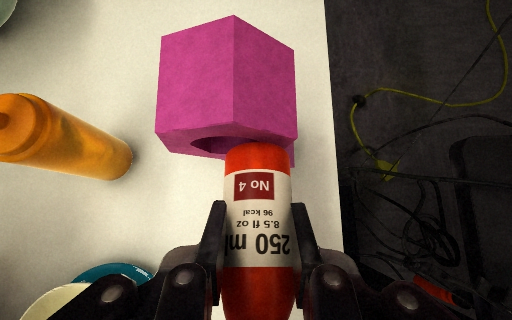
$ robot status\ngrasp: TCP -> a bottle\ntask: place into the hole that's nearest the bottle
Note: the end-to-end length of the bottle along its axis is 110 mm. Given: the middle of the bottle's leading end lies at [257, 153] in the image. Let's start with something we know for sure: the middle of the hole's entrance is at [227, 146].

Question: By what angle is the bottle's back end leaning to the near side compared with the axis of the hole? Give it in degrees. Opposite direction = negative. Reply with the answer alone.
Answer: 12
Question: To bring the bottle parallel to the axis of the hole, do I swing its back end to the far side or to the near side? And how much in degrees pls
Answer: Far side, 12 degrees
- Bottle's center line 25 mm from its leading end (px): [257, 201]
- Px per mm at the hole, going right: 1.9
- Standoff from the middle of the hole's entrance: 4.2 mm
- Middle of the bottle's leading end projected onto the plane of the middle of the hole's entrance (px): [257, 146]
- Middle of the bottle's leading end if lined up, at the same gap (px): [227, 154]
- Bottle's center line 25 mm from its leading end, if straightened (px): [257, 203]
